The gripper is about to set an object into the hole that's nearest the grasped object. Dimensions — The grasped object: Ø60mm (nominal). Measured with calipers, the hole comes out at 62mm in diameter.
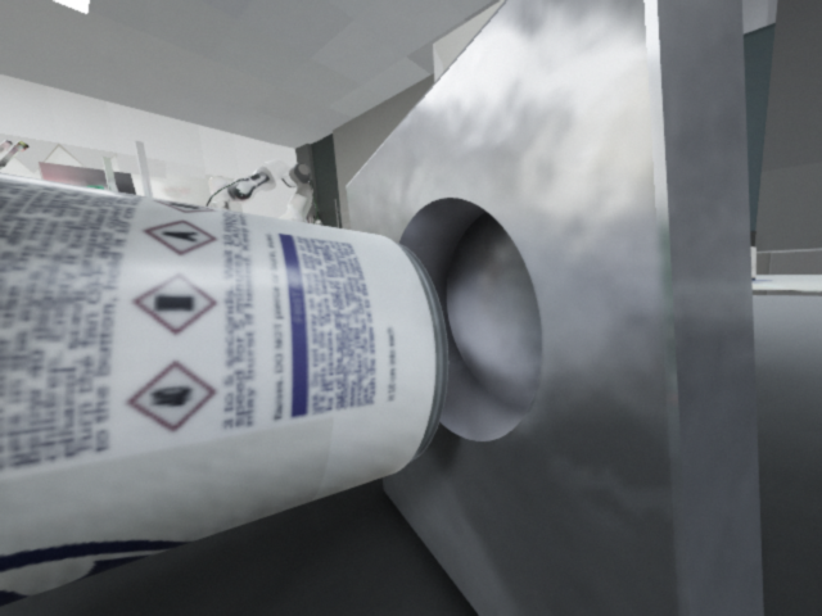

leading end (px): (380, 348)
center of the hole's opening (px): (441, 320)
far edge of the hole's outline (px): (394, 332)
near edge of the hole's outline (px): (536, 298)
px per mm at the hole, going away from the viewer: 2.1
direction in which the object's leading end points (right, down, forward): [0.83, 0.01, 0.56]
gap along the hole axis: 14.5 mm
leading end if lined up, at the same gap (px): (393, 329)
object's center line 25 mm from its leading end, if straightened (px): (282, 369)
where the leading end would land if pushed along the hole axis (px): (425, 339)
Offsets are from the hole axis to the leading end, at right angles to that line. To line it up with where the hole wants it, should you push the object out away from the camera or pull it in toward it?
Pull in
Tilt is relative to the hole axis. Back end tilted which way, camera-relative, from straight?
Toward the camera.
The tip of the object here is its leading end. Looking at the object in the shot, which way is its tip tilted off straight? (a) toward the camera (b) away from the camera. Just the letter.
b
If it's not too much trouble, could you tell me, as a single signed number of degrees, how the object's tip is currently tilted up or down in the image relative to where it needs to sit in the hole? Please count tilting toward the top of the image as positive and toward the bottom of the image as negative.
-7°
